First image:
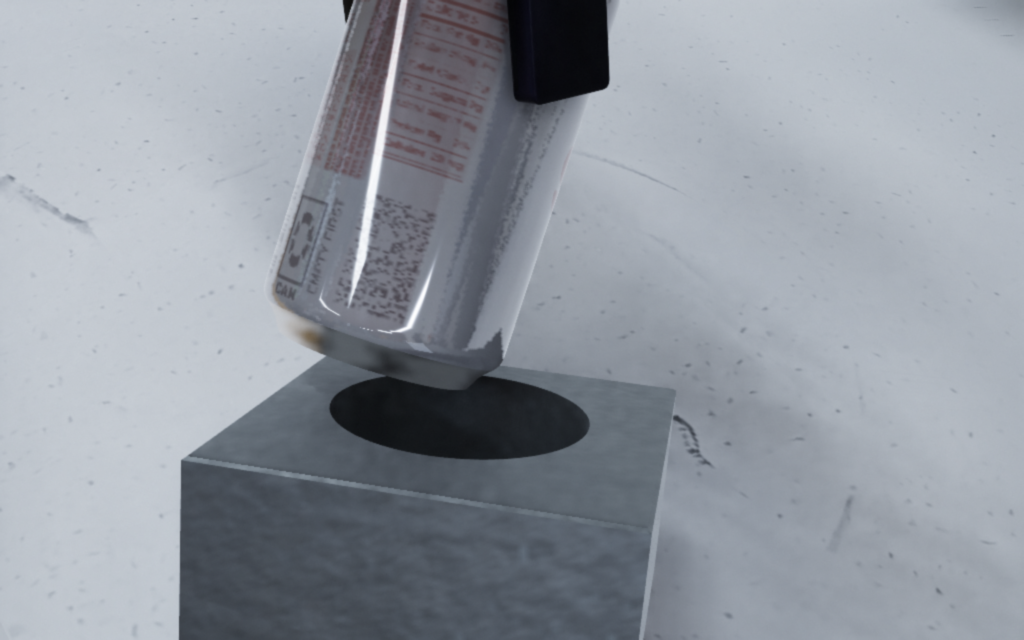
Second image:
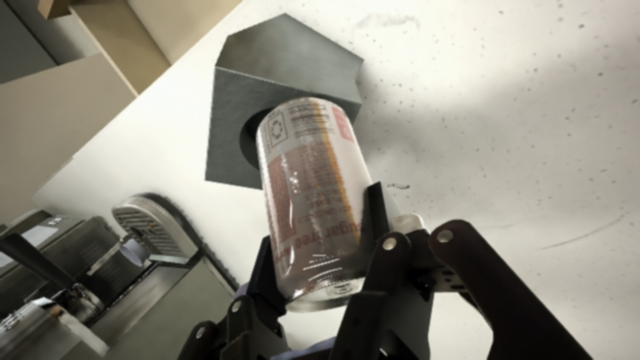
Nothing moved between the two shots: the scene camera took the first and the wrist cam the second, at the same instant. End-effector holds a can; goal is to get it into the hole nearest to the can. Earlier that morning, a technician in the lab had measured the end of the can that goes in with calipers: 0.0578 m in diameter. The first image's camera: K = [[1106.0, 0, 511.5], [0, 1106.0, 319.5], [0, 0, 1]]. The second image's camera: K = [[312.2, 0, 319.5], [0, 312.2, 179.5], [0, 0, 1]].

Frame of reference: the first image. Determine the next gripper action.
Tilt the can's tail end 14 deg left and 10 deg toward the camera, pivoting on its leading end. Shift the can 20.7 mm right and 11.9 mm toward the camera. Then slide it straight in.
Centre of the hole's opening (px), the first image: (460, 411)
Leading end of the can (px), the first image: (373, 359)
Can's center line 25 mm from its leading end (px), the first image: (406, 257)
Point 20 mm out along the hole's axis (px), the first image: (467, 326)
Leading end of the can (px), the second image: (301, 125)
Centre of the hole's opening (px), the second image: (283, 144)
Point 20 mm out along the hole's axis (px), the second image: (282, 163)
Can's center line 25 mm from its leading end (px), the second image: (309, 156)
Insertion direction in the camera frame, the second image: [-0.07, -0.68, 0.73]
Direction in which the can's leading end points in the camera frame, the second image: [-0.22, -0.82, 0.52]
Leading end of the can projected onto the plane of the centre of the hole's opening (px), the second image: (300, 118)
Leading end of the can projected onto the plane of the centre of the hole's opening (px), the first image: (371, 389)
